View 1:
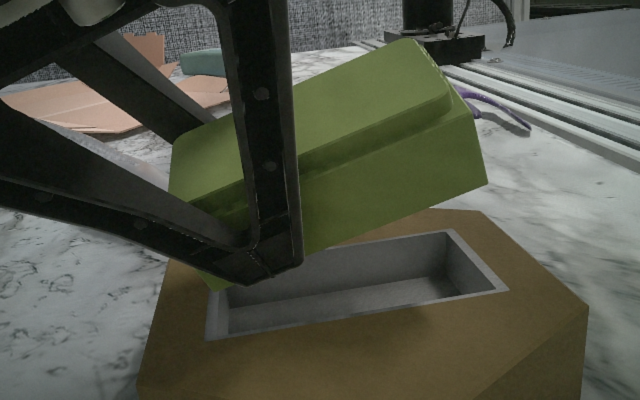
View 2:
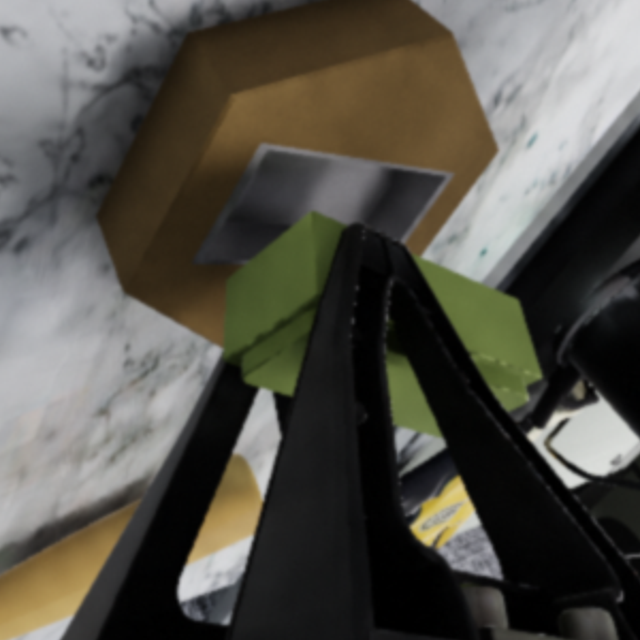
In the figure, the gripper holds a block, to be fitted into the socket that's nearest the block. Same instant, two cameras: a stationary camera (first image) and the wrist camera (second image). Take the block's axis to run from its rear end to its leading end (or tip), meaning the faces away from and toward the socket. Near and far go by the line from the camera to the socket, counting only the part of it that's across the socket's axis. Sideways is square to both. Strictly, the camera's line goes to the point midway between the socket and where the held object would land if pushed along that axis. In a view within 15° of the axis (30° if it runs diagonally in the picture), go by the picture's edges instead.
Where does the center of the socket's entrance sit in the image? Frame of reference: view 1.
(346, 276)
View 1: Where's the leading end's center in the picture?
(334, 194)
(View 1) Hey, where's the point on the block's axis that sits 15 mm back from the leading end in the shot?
(310, 147)
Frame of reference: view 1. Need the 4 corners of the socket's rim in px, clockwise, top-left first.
(220, 266), (445, 231), (497, 289), (216, 336)
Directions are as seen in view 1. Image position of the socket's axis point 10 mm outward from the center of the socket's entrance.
(343, 241)
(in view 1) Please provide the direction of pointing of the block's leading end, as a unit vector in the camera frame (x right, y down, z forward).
[0.36, 0.69, 0.63]
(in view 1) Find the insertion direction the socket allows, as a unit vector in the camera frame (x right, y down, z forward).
[0.10, 0.93, 0.36]
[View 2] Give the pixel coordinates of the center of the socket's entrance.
(335, 214)
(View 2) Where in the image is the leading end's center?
(376, 289)
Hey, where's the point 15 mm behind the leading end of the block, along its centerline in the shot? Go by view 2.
(385, 352)
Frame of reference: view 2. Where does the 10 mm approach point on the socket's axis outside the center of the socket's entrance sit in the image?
(355, 242)
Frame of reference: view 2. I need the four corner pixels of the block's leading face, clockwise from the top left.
(225, 279), (312, 208), (519, 299), (425, 350)
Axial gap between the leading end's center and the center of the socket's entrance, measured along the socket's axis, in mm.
23 mm
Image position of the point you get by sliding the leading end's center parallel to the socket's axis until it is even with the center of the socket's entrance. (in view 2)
(327, 219)
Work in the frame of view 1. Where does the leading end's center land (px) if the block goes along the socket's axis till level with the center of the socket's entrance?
(342, 281)
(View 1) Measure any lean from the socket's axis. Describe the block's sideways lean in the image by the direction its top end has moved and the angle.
Left, 15.9°
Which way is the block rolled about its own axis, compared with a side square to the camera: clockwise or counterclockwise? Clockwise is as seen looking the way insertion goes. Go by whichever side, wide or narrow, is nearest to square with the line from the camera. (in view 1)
Clockwise
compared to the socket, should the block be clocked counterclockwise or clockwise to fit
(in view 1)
counterclockwise
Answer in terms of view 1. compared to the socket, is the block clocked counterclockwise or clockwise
clockwise
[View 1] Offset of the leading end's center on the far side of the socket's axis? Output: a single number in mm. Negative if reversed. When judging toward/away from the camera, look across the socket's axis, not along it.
-2
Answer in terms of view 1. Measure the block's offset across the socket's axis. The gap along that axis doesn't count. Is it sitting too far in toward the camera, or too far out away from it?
Too far in toward the camera
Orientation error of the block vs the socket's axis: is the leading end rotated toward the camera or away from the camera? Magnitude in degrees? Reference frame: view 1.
20.4° away
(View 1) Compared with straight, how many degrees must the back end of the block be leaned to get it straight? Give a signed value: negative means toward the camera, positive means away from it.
+20.4°
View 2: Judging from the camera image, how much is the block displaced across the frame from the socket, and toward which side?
2 mm toward the left
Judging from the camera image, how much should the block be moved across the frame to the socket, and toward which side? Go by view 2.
2 mm toward the right
